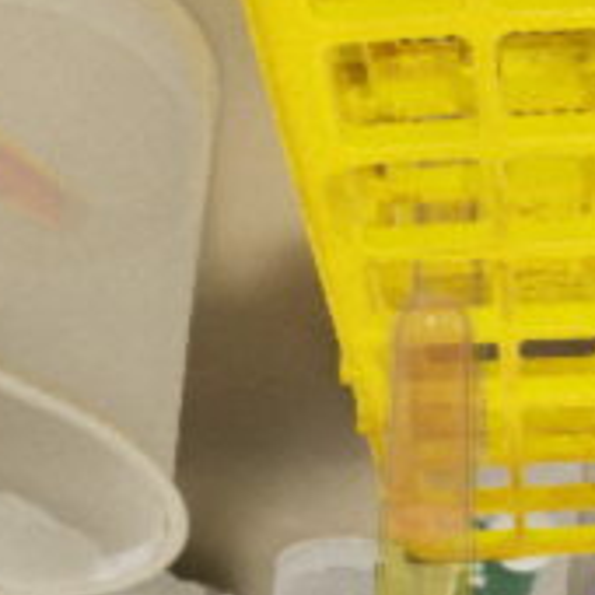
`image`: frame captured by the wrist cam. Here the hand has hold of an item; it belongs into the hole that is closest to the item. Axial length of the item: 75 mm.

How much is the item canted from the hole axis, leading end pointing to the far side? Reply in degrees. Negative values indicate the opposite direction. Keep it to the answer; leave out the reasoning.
2

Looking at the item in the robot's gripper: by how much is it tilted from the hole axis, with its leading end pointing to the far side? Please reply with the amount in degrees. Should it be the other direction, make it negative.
2

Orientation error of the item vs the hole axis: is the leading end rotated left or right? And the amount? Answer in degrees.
right, 1°

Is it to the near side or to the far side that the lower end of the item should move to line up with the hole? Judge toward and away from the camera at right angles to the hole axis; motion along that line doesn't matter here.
far side
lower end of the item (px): [434, 297]
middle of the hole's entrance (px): [435, 299]
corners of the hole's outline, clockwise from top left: [367, 266], [491, 259], [497, 330], [384, 336]
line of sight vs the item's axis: 51°
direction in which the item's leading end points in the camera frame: [0.02, -0.85, 0.53]
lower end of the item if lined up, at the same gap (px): [435, 308]
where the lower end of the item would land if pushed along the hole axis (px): [434, 288]
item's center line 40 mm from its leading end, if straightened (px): [433, 556]
